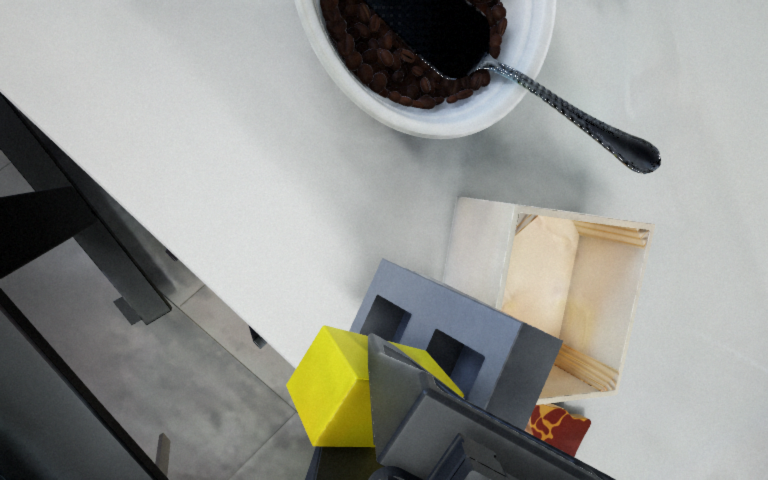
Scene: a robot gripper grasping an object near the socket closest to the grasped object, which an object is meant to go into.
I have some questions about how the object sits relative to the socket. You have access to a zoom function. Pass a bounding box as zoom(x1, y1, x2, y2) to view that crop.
zoom(240, 220, 500, 480)
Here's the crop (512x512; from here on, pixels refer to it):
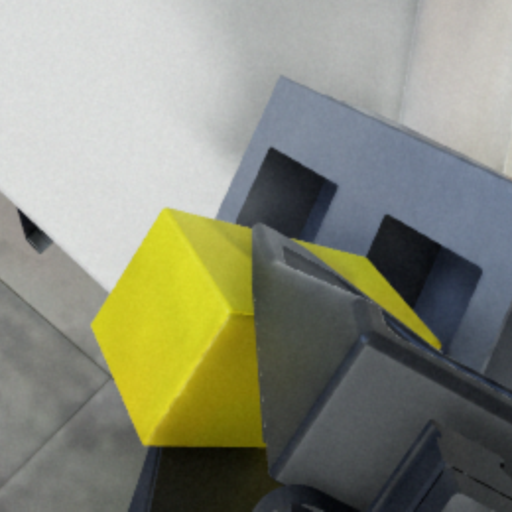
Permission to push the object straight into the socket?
Not yet. Twist the object 13° counterclockwise, as seen from its rear end. Shift the object 11.7 mm toward the top of the picture and 4.9 mm to the near side. Then slide it straight in.
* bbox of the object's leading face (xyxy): [301, 256, 444, 450]
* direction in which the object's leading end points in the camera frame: [0.70, 0.32, 0.64]
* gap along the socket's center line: 4.3 mm
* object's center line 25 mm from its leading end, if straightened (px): (292, 336)
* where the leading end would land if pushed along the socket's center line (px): (379, 350)
